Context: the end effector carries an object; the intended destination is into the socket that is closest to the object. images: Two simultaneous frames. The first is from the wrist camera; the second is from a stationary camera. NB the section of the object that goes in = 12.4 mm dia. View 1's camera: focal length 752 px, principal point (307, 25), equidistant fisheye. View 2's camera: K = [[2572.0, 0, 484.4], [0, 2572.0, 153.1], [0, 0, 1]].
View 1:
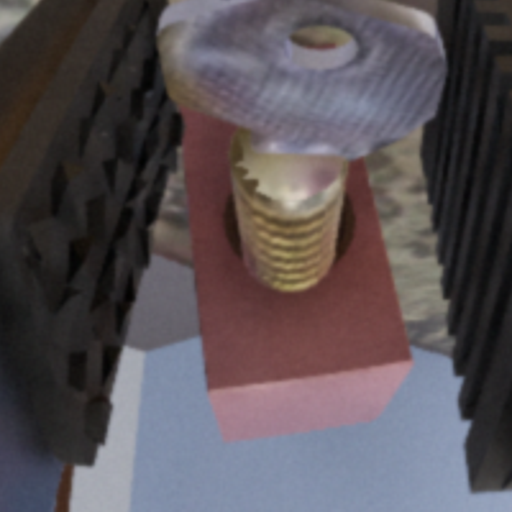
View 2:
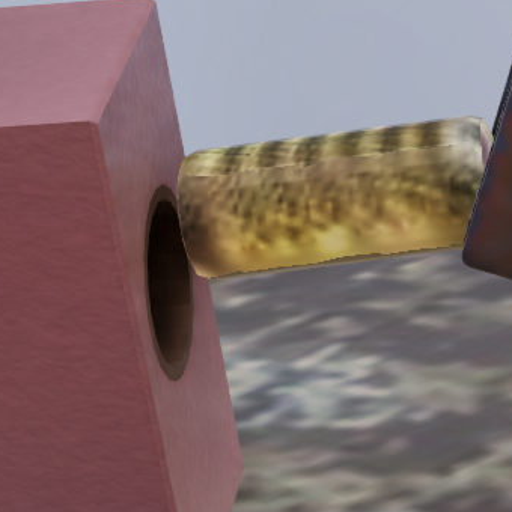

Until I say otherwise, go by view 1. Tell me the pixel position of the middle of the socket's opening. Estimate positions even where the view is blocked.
(289, 218)

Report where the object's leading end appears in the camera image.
(288, 251)

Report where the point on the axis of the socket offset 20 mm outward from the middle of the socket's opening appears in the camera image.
(293, 143)

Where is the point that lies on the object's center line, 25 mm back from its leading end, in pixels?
(288, 167)

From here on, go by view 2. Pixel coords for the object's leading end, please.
(188, 217)

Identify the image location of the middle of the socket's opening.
(169, 283)

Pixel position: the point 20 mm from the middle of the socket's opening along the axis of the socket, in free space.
(376, 270)

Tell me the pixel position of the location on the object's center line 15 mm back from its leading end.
(343, 197)

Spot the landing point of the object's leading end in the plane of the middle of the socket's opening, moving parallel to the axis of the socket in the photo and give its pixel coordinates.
(160, 219)

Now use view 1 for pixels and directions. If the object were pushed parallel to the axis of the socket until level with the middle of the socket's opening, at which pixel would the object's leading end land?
(287, 259)

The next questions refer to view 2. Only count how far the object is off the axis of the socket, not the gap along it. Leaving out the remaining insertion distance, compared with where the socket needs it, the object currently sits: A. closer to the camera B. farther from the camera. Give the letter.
A

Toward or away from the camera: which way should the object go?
Away from the camera

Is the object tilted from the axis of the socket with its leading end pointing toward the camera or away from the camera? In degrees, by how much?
0°

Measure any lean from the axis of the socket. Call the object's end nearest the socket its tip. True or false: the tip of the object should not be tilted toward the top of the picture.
False

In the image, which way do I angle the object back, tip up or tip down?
Tip up
